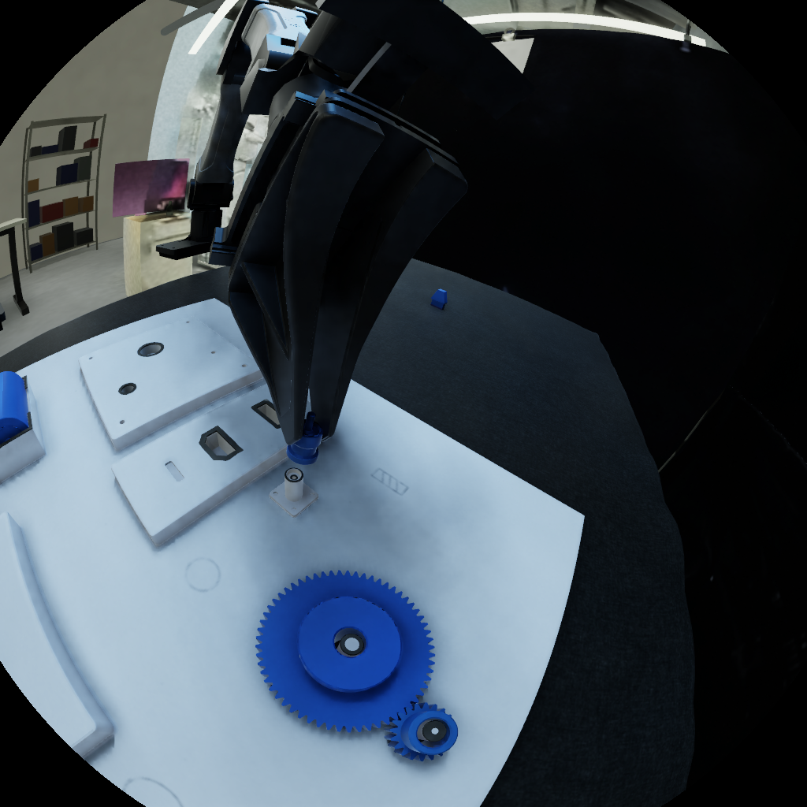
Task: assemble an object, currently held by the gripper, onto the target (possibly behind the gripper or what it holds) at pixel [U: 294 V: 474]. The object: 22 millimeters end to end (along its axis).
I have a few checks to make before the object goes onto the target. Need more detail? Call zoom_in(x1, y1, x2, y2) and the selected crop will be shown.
zoom_in(250, 400, 350, 500)
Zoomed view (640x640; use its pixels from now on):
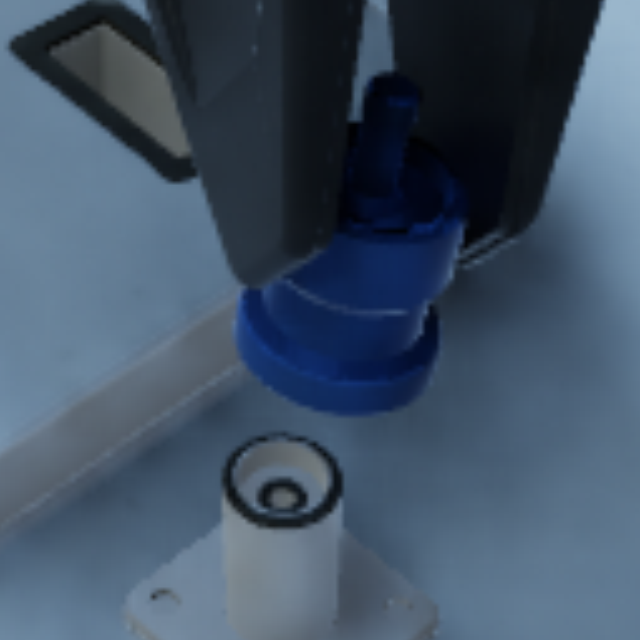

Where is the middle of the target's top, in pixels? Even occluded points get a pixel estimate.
x=282, y=476

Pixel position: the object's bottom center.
x=334, y=350

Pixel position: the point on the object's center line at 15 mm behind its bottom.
x=373, y=177

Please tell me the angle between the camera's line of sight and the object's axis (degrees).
50.9

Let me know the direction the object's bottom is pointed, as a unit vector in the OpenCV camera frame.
[-0.34, 0.84, 0.43]

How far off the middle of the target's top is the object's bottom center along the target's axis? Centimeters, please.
0.4 cm

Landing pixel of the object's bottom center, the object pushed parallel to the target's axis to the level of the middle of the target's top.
x=332, y=386

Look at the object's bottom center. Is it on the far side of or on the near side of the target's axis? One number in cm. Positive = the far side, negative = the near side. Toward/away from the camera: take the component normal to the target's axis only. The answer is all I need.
+0.9

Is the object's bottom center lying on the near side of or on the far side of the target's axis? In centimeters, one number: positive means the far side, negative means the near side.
+0.9

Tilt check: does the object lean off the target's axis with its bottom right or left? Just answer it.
Left

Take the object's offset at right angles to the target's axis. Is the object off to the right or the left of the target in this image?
The right

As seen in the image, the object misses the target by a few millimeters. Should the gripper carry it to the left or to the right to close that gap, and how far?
To the left, 3 mm

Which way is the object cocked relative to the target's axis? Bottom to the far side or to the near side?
Near side
